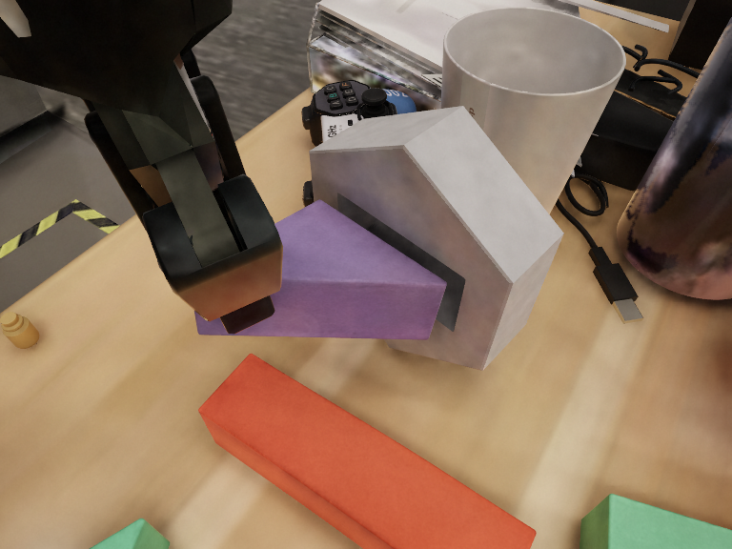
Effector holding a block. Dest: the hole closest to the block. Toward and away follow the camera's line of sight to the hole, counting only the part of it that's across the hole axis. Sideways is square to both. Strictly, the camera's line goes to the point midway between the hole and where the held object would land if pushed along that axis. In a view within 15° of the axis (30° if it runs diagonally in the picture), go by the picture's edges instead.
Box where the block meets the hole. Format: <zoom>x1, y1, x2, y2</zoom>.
<zoom>170, 110, 510, 450</zoom>
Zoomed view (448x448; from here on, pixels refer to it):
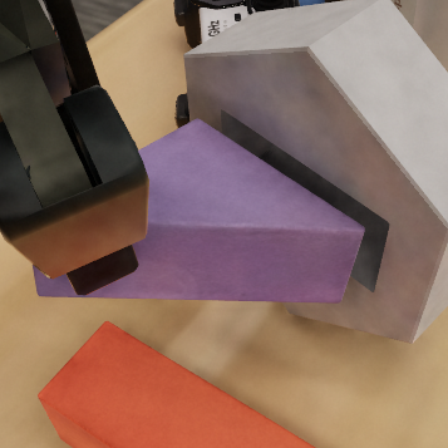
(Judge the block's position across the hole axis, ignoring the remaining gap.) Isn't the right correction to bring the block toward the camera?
Yes
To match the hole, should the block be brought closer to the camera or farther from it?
Closer
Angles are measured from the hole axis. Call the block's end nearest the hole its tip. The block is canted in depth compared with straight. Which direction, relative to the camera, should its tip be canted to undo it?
Toward the camera
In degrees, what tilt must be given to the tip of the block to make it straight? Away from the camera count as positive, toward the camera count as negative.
-9°
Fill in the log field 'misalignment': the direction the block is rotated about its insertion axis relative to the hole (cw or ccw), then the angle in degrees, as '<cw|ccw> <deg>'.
cw 2
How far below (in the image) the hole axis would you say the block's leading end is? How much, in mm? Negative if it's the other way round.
-4
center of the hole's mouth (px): (296, 200)
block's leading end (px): (270, 207)
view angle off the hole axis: 59°
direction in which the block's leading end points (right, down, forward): [0.65, -0.49, 0.59]
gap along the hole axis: 8 mm
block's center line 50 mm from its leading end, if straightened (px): (163, 292)
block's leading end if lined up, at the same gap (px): (282, 212)
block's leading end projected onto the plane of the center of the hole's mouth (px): (284, 196)
